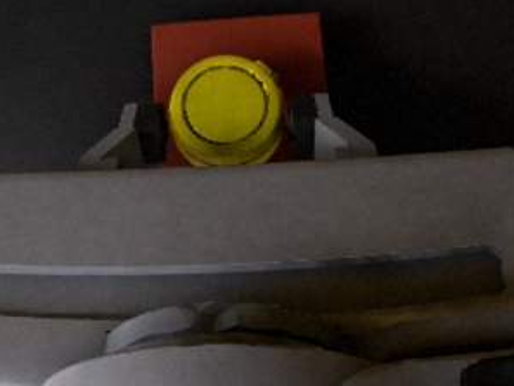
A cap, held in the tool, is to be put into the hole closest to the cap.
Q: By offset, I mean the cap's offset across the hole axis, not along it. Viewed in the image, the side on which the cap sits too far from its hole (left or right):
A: Left

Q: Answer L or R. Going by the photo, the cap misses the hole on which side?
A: L

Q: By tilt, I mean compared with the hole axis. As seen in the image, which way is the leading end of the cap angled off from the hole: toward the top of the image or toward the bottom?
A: bottom
